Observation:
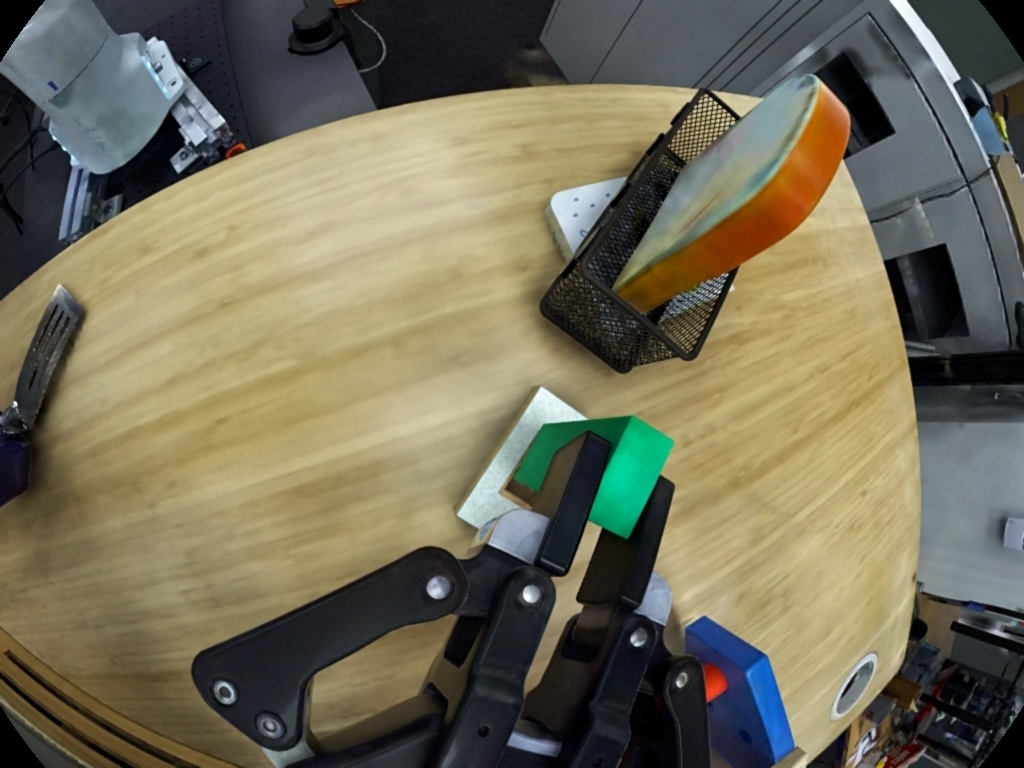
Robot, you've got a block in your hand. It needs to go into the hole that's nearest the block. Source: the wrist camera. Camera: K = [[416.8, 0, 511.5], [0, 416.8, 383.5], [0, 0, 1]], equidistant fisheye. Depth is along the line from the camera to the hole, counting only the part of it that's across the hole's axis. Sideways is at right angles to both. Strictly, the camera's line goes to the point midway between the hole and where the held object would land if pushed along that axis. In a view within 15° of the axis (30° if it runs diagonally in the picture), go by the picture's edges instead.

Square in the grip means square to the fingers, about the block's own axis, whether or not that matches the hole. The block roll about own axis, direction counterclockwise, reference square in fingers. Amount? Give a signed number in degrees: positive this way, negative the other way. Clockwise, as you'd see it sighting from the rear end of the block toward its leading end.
+1
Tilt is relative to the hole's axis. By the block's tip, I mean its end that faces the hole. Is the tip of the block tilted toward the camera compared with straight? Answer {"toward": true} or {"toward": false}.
{"toward": false}
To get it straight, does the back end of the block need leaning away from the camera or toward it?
Away from the camera
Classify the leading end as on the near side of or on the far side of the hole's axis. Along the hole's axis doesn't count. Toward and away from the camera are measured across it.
Near side
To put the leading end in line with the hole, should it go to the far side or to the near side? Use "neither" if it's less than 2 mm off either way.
Far side
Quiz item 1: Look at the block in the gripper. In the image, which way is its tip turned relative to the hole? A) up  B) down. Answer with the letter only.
B
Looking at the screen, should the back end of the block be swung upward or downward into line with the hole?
downward
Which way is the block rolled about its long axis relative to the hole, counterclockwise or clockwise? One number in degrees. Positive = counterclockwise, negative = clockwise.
+4
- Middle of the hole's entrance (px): (535, 472)
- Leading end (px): (542, 458)
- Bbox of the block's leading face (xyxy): [512, 423, 570, 493]
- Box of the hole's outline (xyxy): [503, 436, 566, 507]
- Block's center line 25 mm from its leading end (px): (558, 461)
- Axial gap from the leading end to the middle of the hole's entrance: 13.1 mm
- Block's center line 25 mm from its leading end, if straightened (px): (559, 465)
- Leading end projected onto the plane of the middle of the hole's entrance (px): (534, 455)
